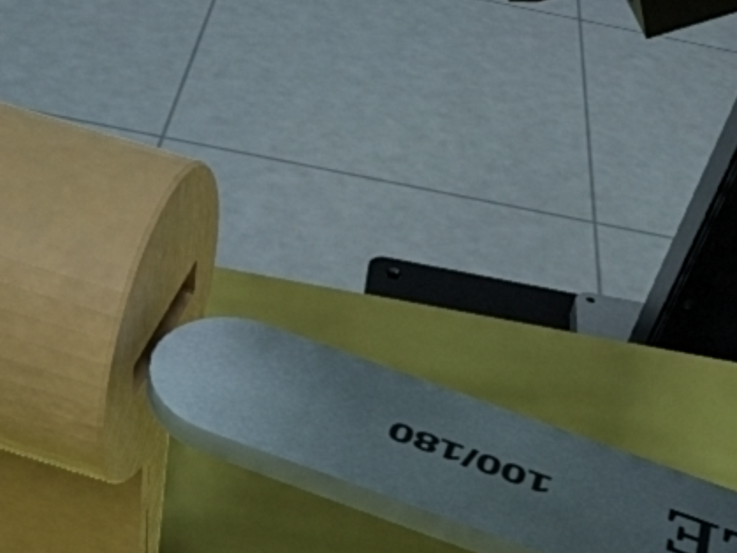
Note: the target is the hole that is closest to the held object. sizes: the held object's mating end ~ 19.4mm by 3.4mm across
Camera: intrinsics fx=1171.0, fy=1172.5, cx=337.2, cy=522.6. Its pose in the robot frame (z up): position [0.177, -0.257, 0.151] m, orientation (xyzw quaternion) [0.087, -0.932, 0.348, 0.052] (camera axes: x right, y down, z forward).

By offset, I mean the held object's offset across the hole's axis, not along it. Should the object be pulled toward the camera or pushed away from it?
pushed
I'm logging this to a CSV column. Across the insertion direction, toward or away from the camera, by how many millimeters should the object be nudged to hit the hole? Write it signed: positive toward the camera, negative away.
-11
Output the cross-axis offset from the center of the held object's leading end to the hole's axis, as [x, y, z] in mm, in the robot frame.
[-1.4, -10.5, -5.0]
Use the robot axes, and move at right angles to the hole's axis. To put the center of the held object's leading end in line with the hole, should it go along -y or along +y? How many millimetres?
10 mm -y
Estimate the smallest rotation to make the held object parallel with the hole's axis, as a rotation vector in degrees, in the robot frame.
[0, 1, 3]
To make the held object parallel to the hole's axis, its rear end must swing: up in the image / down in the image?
up
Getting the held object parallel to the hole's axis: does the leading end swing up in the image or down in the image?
down
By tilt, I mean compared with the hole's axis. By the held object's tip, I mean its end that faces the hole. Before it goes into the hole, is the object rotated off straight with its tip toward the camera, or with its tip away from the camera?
It's rotated with its tip away from the camera.
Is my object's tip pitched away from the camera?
Yes.
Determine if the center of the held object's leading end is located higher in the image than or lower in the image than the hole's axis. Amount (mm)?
4 mm lower
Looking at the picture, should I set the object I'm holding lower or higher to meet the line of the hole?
higher
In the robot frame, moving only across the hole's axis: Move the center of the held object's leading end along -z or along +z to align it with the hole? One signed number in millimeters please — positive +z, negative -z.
-5
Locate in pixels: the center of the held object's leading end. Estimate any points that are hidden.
(154, 356)
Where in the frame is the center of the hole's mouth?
(165, 327)
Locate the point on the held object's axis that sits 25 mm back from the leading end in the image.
(366, 432)
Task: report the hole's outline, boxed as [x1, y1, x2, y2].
[132, 258, 197, 401]
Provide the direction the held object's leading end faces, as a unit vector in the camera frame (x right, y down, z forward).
[-0.94, -0.34, 0.07]
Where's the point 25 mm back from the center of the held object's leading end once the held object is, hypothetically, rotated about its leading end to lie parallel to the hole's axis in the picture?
(370, 422)
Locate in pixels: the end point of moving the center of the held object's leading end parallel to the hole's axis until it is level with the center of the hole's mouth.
(134, 350)
